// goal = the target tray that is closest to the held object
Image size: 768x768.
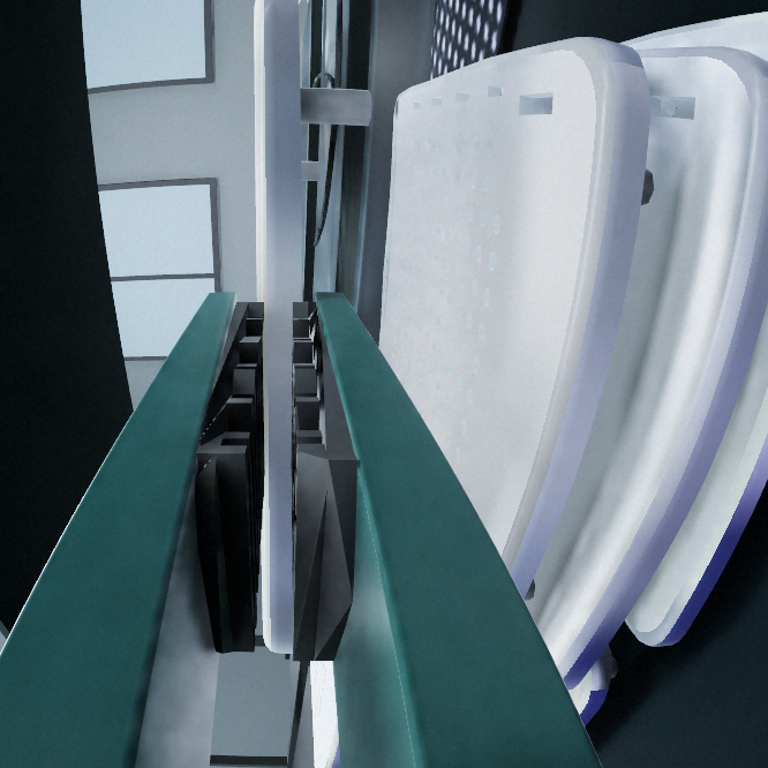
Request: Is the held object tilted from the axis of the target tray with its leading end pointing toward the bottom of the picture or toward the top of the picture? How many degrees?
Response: up, 0.9°

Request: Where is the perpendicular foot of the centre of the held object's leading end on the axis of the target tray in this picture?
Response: (340, 316)

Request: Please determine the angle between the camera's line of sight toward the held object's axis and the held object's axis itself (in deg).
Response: 82.7°

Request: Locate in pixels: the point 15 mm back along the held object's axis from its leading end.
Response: (273, 312)

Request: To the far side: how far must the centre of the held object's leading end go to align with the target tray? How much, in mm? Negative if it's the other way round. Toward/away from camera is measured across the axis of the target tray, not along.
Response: -9.8

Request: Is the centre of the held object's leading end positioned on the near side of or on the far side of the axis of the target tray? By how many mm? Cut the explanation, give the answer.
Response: far side, 9.8 mm

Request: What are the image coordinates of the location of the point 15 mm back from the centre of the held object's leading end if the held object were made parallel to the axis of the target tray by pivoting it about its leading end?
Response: (273, 311)

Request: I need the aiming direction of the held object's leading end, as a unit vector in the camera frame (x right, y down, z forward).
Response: [1.00, -0.01, 0.00]

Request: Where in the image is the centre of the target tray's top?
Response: (430, 319)

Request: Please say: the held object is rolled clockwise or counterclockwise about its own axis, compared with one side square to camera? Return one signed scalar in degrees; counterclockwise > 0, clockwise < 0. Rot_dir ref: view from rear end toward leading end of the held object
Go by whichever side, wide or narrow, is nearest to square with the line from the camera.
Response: -8.0

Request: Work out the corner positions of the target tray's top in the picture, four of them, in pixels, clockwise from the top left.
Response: (392, 85), (618, 24), (445, 699), (369, 410)

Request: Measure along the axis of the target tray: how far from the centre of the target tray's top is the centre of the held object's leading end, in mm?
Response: 21.3 mm

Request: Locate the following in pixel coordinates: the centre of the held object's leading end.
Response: (335, 312)

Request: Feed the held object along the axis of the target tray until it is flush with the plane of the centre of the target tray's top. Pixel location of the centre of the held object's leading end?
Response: (419, 315)

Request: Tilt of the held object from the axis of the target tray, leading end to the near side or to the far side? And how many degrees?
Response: far side, 0.7°
